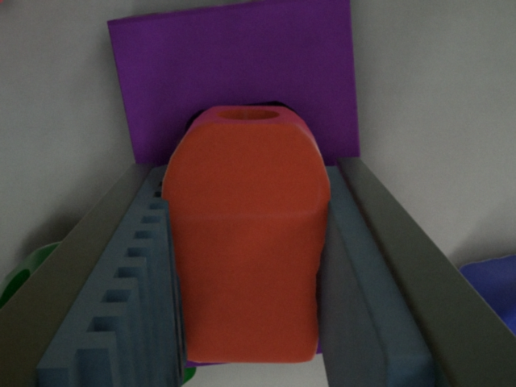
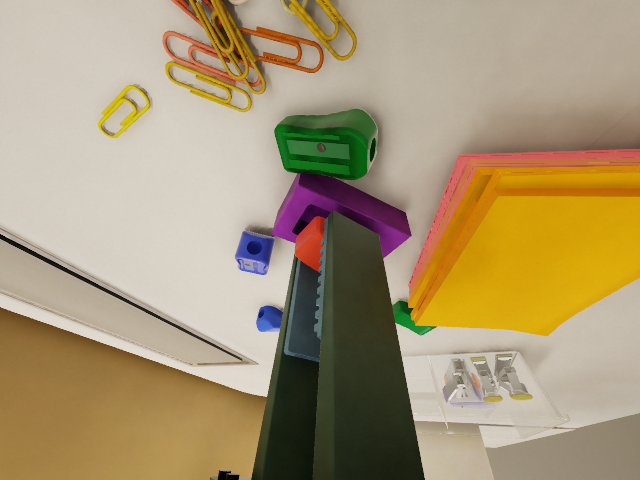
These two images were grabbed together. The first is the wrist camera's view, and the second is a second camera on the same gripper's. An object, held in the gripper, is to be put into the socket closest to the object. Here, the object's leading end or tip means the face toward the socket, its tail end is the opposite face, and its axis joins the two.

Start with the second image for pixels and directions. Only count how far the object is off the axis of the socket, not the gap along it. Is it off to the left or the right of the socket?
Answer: right
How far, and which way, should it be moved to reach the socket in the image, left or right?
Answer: 1.7 mm left
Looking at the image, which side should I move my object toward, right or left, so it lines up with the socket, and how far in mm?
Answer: Left, 1.7 mm
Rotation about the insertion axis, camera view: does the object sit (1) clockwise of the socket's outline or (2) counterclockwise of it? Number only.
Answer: 1
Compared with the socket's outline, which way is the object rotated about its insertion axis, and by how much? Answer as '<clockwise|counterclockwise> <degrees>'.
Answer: clockwise 7.3
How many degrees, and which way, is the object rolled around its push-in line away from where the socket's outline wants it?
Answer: 7.3° clockwise.
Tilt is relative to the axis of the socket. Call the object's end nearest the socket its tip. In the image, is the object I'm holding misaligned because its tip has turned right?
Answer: No
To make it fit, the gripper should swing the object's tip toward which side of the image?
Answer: Right
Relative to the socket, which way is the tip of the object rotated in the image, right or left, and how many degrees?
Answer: Left, 1.9 degrees
